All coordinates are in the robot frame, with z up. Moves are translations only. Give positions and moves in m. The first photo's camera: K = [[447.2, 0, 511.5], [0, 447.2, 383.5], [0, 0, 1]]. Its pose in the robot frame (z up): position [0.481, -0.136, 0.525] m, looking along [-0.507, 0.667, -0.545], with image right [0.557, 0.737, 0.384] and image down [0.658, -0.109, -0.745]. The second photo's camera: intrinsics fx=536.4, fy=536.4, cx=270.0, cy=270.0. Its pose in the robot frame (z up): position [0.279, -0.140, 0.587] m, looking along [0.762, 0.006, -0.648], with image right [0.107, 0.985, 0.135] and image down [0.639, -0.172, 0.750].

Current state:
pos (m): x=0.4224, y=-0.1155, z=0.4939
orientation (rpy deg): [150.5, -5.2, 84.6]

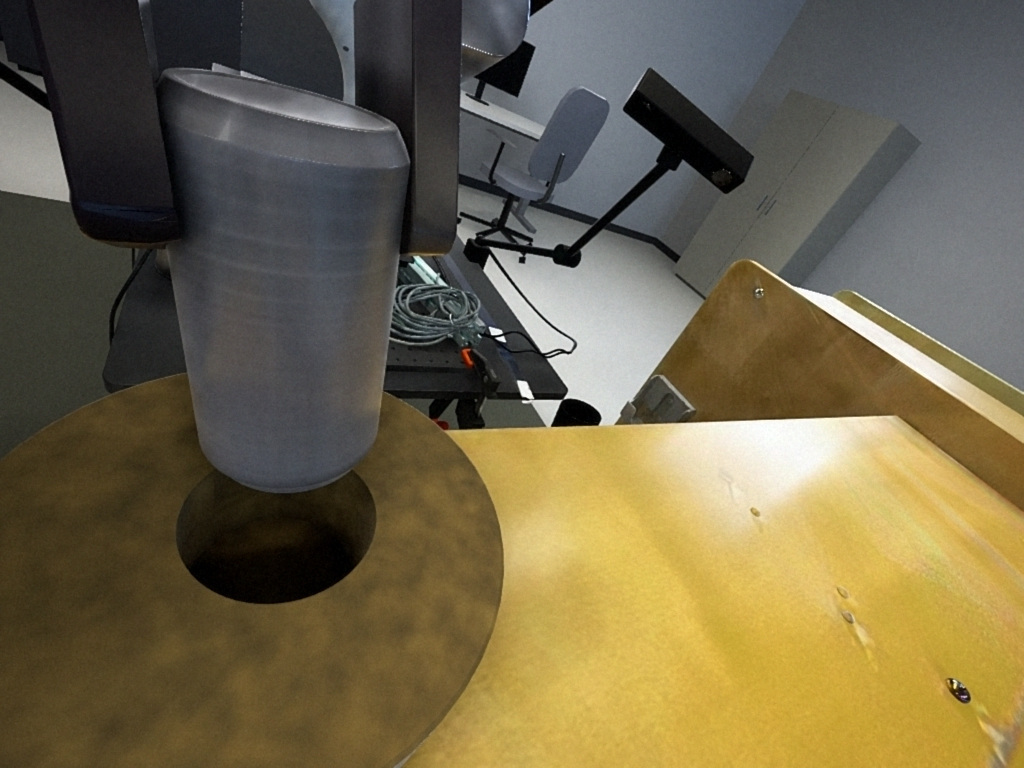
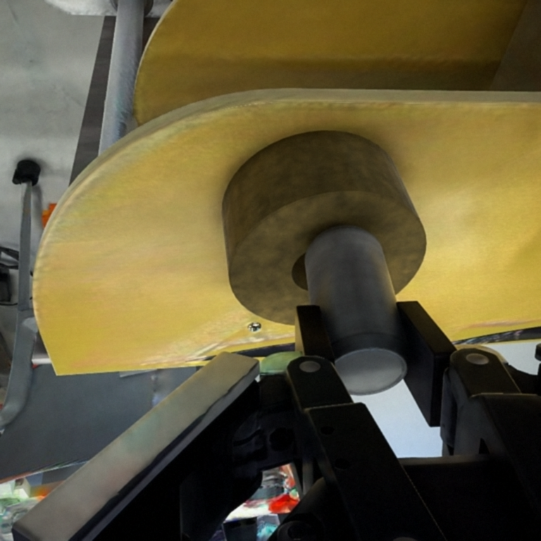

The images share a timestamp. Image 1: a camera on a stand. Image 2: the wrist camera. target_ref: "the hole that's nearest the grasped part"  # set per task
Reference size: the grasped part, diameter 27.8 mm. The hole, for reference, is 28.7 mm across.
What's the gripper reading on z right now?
0.4939 m
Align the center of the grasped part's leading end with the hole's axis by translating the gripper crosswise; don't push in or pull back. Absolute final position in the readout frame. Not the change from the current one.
x=0.4349, y=-0.1202, z=0.4939
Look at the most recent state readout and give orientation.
[150.5, -5.2, 84.6]
